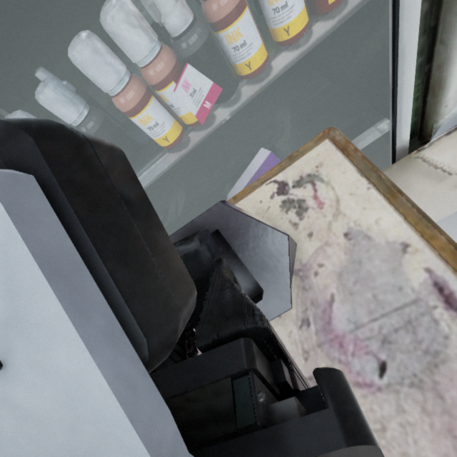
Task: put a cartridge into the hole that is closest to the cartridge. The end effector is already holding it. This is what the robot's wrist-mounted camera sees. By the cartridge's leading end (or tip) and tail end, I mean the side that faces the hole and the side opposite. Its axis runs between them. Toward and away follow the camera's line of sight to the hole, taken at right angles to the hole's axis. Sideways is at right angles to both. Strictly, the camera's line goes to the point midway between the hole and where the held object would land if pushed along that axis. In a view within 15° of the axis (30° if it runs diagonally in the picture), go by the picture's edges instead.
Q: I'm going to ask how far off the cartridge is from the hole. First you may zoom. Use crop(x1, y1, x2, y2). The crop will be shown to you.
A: crop(100, 170, 280, 350)
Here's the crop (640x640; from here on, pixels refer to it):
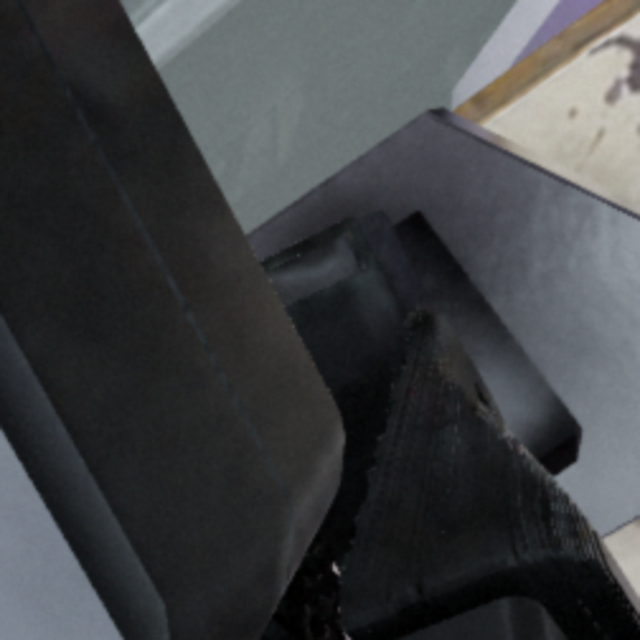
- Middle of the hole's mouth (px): (446, 374)
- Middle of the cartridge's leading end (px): (387, 378)
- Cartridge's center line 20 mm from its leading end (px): (358, 409)
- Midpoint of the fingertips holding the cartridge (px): (363, 374)
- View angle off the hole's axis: 20°
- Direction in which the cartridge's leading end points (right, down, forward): [0.16, -0.06, 0.99]
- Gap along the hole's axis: 8.4 mm
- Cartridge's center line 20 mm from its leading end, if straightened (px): (364, 419)
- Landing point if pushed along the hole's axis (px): (395, 364)
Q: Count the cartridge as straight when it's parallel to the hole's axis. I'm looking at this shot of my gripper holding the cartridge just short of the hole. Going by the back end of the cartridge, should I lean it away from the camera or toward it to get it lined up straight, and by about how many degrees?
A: Away from the camera, 3°
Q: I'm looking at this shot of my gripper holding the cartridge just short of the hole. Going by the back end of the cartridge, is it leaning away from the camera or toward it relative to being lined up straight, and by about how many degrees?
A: Toward the camera, 3°
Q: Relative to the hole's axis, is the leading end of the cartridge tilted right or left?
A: Right
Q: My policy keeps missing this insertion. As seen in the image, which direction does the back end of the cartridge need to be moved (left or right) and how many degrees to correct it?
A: Right, 5 degrees
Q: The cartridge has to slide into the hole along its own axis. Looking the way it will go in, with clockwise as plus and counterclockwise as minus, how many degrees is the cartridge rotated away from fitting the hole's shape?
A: +8°
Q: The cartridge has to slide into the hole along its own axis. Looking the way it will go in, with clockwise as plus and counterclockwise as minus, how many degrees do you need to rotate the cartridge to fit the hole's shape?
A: -8°
